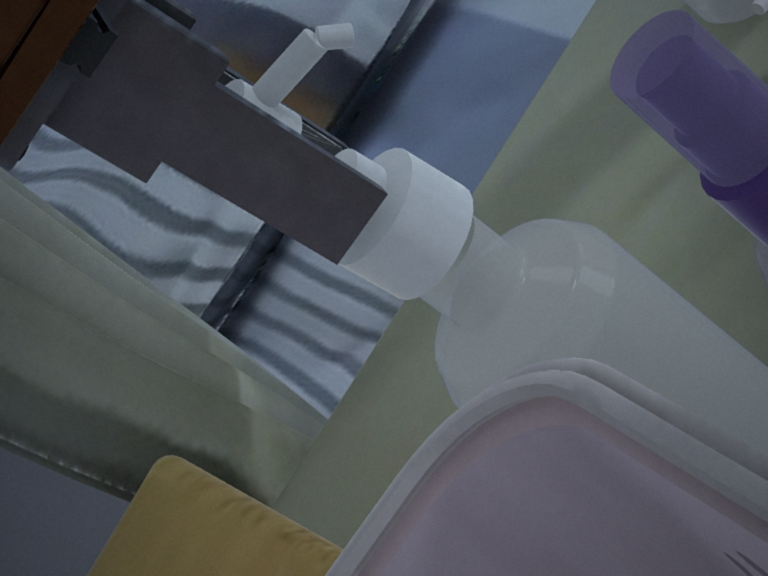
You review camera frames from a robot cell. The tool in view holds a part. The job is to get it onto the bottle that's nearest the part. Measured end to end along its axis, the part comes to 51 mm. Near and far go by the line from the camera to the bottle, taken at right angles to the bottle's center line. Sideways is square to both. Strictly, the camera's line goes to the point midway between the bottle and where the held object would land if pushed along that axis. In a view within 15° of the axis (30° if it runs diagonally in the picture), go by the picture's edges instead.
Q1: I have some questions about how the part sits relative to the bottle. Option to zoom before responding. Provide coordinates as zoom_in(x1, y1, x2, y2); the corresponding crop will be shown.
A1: zoom_in(330, 140, 540, 350)
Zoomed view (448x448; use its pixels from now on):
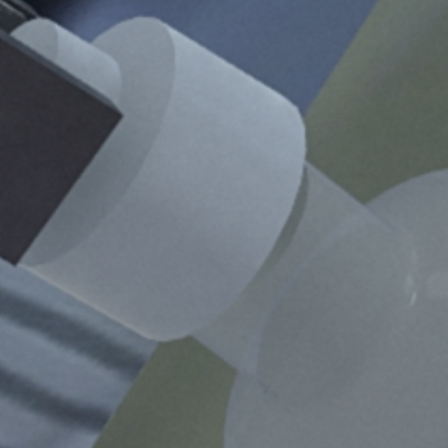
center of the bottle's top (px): (332, 312)
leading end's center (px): (218, 220)
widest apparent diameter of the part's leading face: 277 px
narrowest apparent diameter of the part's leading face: 130 px
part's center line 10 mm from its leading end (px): (135, 166)
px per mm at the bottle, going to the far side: 5.7
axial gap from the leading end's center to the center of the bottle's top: 15.5 mm
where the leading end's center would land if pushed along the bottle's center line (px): (335, 308)

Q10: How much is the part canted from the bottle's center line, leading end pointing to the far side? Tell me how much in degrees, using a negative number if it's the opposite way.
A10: -1

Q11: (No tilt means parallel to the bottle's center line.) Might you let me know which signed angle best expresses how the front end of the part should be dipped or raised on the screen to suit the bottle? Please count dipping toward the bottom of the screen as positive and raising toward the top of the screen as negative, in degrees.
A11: +4°

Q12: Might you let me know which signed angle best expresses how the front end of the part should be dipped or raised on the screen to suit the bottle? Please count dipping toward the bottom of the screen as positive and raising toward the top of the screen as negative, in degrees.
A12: +4°
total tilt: 4 degrees
